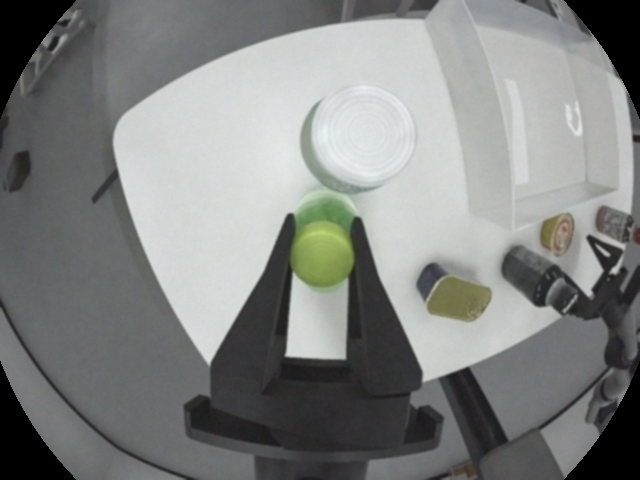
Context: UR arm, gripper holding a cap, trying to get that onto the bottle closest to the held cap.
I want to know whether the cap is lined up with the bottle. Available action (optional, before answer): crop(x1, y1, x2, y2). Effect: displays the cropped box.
crop(260, 150, 420, 310)
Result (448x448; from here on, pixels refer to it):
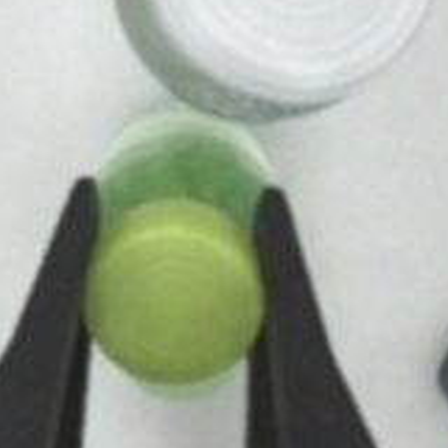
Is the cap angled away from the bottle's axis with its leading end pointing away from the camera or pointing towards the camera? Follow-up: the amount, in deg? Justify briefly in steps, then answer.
Leading end at [174, 281]
10 mm back along its center line: [172, 305]
If it were straight, that would be at [173, 304]
The difference has a component of 0.7 px away from the camera
At about 5.66 px/mm, that's 0.7 / 5.66 = 0.1 mm
Its rear end leans asin(0.1 / 10) = 1° that way, so its leading end points towards the camera
Final answer: Towards, 1°
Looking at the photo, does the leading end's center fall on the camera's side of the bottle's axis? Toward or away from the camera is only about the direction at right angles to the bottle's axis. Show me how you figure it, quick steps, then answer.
Leading end at [174, 281], bottle at [181, 346]
Gap along the axis ≈ 7.4 mm
Pushed straight on, it lands at [174, 267]
Its miss has a component of 79.6 px towards the camera
Scale that way ≈ 4.78 px/mm
Offset = 79.6 / 4.78 = 16.7 mm
Final answer: Yes
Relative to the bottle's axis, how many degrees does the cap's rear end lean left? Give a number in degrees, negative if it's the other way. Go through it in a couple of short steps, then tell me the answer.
Leading end at [174, 281]
10 mm back along its center line: [172, 305]
If it were straight, that would be at [173, 304]
The difference has a component of 1.0 px left
At about 6.19 px/mm, that's 1.0 / 6.19 = 0.2 mm
Its rear end leans asin(0.2 / 10) = 1° that way, so its leading end points right
Final answer: 1
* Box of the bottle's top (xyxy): [115, 285, 245, 401]
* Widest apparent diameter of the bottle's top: 130 px
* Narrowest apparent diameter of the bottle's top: 115 px
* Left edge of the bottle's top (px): [115, 346]
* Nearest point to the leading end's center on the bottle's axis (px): [181, 364]
